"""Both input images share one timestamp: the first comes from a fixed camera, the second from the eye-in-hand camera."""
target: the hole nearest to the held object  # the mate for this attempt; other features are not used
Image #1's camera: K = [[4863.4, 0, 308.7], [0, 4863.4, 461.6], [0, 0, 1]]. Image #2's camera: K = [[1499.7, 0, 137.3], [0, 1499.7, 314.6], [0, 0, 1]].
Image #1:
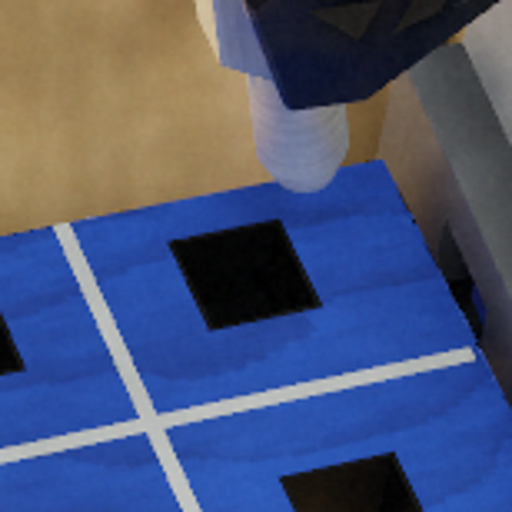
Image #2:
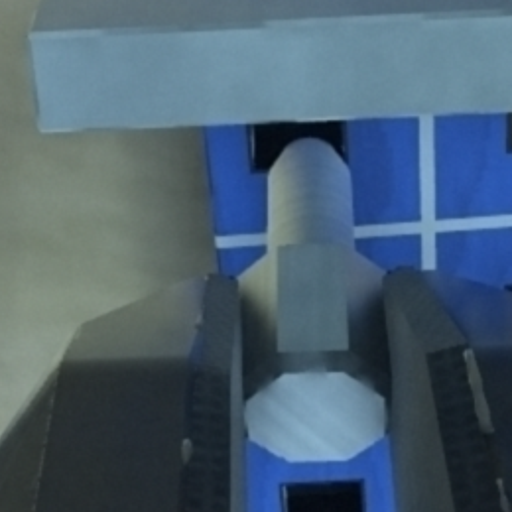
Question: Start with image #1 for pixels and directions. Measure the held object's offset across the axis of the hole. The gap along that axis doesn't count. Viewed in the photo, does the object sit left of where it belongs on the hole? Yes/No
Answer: No
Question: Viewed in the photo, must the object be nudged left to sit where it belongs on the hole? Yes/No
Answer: Yes
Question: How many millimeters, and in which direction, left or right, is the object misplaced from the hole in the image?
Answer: 2.8 mm, right
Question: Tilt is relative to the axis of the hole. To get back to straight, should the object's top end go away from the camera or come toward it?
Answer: Away
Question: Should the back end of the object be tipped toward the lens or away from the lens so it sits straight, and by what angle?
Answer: Away from the lens, 4°
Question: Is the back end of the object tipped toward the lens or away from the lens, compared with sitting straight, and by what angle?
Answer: Toward the lens, 4°
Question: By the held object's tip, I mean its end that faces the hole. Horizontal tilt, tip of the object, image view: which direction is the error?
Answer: Right
